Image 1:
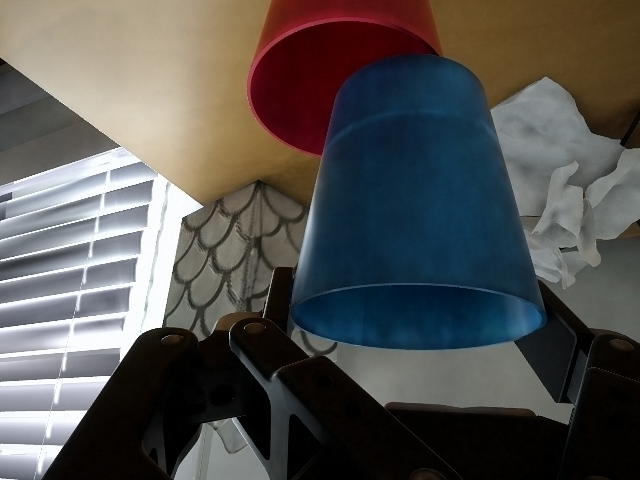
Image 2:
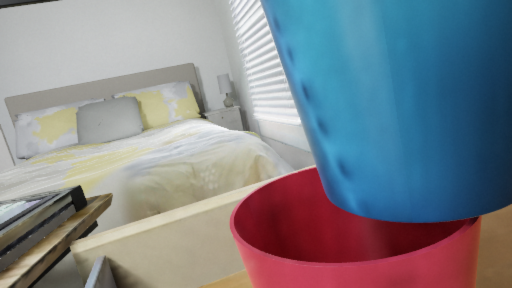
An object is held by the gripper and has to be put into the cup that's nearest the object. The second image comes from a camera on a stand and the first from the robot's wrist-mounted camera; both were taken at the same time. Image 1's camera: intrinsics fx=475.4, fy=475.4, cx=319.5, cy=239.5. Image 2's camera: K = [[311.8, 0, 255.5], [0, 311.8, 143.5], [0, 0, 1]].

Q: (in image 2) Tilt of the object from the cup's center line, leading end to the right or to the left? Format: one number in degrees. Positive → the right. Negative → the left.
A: 1
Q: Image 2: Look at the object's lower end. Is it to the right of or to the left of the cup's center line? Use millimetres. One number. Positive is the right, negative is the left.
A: 22.8
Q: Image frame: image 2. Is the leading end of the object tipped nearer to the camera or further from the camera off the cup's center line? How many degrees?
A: further, 1 degree
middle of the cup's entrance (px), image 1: [347, 101]
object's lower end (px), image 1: [407, 109]
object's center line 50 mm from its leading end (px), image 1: [409, 227]
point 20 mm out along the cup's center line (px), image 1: [346, 144]
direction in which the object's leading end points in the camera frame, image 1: [0.06, -0.91, 0.41]
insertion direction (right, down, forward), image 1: [0.04, -0.90, 0.42]
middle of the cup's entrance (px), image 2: [341, 196]
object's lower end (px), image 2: [414, 179]
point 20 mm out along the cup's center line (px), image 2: [332, 139]
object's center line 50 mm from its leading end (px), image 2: [392, 18]
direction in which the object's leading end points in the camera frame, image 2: [0.23, 0.95, 0.20]
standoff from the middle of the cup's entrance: 2.2 mm
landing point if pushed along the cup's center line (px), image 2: [414, 186]
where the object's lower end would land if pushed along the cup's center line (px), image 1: [407, 105]
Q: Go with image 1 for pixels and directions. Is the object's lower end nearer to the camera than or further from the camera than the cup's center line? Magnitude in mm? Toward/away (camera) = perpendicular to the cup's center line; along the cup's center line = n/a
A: further, 3.2 mm
